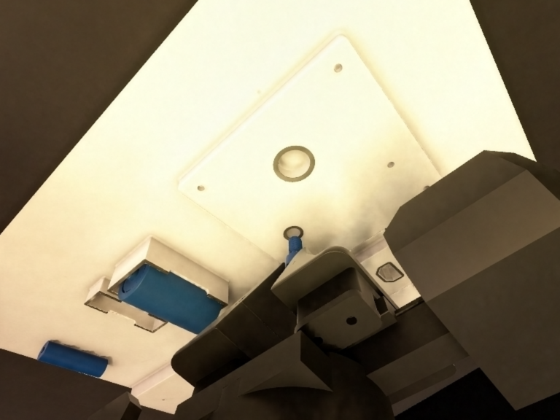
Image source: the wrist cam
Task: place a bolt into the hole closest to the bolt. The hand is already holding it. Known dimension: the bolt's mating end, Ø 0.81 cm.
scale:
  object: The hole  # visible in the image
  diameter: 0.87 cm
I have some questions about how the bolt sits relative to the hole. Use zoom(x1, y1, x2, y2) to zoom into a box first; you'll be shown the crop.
zoom(260, 180, 360, 280)
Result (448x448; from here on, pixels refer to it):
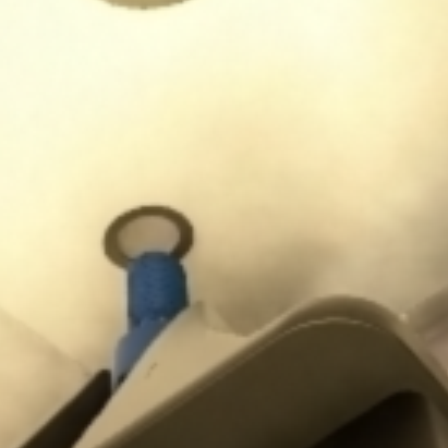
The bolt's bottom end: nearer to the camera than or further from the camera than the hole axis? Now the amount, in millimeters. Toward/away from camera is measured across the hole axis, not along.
Further, 4.1 mm
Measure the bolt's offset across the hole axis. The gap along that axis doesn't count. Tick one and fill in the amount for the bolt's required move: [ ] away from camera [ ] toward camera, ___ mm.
Toward camera, 4.1 mm
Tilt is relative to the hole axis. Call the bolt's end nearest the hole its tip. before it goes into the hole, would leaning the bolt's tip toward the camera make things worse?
no
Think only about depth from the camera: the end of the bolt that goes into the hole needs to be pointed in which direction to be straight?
Toward the camera
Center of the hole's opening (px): (148, 240)
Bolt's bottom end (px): (156, 275)
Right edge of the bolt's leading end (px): (185, 270)
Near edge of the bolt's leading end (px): (151, 249)
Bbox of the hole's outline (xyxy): [116, 216, 179, 263]
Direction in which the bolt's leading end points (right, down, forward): [0.01, -0.45, 0.89]
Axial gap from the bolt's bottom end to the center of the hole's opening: 2.8 mm
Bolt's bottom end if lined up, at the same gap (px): (151, 254)
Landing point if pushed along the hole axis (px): (153, 261)
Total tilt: 14°
